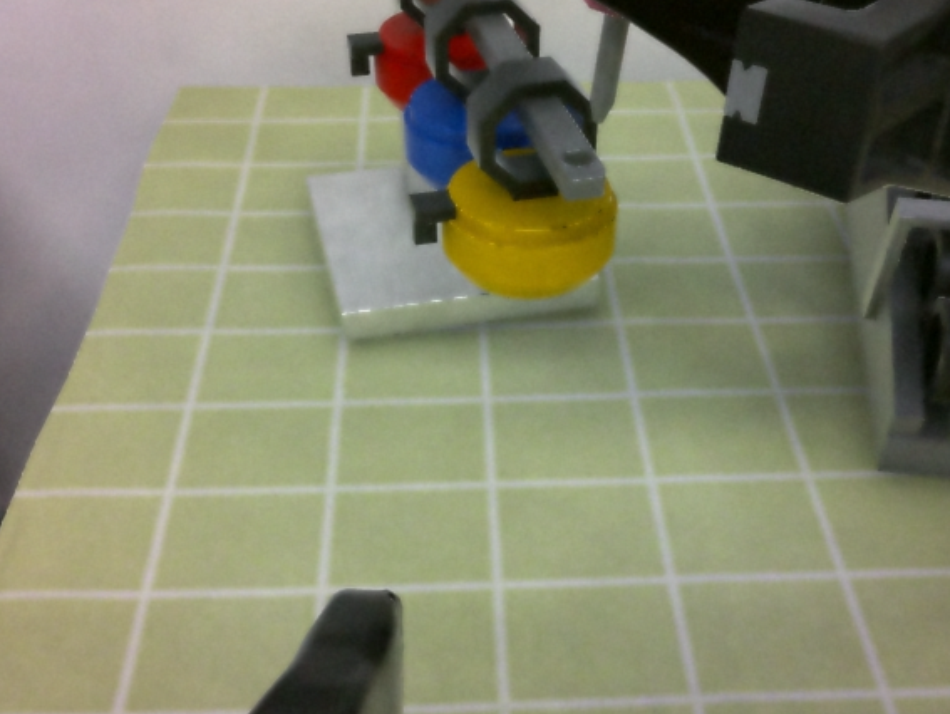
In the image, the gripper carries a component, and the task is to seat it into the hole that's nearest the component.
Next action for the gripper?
Tilt the component's top 6° left, pivoting on its lower end. Move the component 0.0039 m left and 0.0011 m away from the camera. Then guide it straight in.
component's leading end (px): (598, 122)
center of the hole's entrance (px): (578, 157)
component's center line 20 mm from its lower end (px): (614, 32)
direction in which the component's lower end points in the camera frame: [-0.11, 0.77, 0.63]
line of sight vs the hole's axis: 62°
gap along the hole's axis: 0.0091 m
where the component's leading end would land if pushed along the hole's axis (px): (595, 160)
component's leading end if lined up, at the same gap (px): (580, 119)
